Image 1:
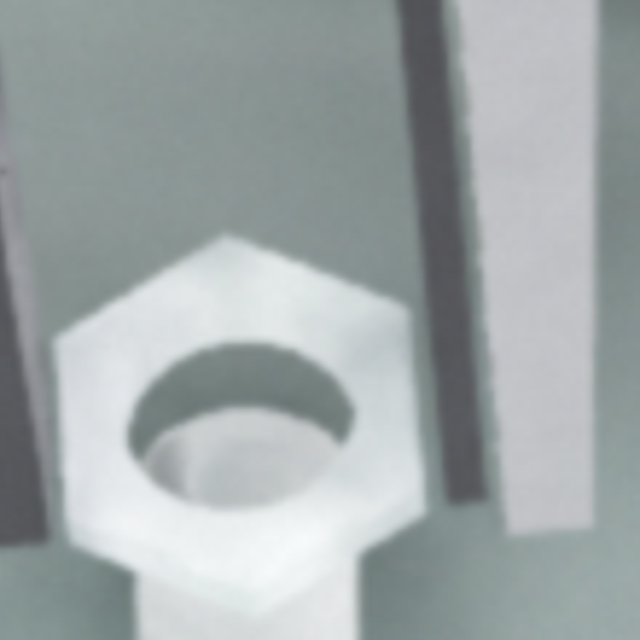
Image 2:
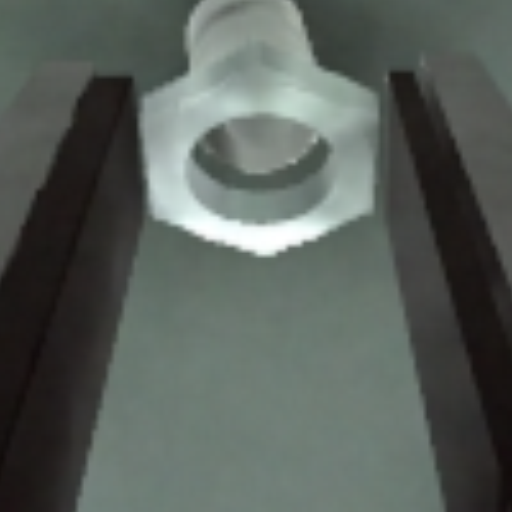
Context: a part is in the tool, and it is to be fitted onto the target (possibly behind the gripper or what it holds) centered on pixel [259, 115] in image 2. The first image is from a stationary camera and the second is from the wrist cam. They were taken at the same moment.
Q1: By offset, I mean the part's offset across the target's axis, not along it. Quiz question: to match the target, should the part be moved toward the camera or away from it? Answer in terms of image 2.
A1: Toward it

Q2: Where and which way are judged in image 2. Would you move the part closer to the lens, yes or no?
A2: Yes

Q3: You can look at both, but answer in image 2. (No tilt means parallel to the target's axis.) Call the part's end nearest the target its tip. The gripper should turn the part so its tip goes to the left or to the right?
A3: So the tip goes to the left.

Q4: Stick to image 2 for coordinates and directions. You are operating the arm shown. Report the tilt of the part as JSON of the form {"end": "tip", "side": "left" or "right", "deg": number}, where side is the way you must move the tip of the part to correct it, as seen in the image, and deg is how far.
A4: {"end": "tip", "side": "left", "deg": 6}

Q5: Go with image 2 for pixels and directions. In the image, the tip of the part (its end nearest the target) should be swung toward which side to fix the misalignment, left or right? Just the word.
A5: left

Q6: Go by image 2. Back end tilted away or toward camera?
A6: away
